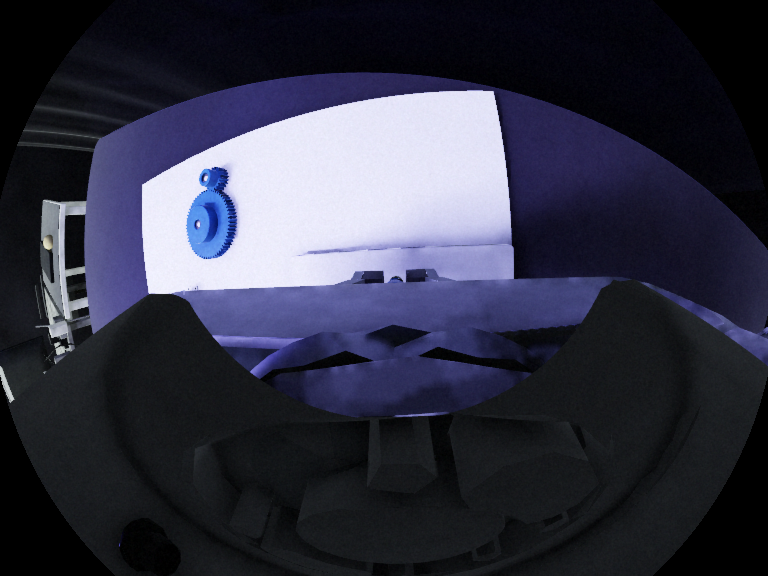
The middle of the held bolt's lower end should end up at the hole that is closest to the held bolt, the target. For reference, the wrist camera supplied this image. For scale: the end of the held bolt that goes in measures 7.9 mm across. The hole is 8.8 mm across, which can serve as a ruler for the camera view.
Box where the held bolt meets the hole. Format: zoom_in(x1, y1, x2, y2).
zoom_in(360, 220, 460, 320)
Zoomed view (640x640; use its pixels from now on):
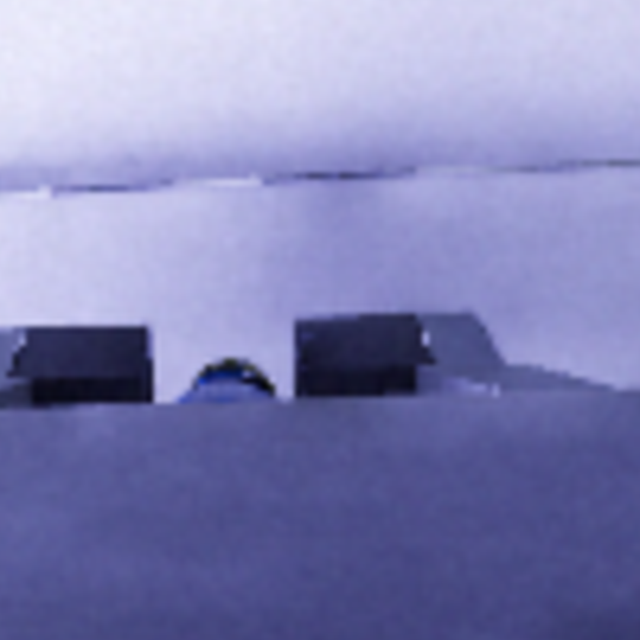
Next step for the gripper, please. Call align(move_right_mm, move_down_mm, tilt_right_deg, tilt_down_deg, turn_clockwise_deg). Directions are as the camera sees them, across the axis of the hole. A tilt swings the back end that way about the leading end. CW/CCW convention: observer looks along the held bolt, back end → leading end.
align(-1.7, 1.6, -8, -2, 0)
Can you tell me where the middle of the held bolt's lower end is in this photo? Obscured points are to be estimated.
(231, 408)
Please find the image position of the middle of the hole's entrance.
(232, 404)
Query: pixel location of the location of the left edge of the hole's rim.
(187, 402)
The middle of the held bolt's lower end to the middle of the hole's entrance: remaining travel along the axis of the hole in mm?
Unclear when looking along the axis: probably 4 to 22 mm. A look from the side would settle it.
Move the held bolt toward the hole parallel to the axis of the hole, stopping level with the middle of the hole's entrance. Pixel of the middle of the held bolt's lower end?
(249, 388)
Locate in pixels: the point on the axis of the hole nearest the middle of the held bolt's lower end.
(213, 425)
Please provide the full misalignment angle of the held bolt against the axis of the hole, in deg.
8 degrees
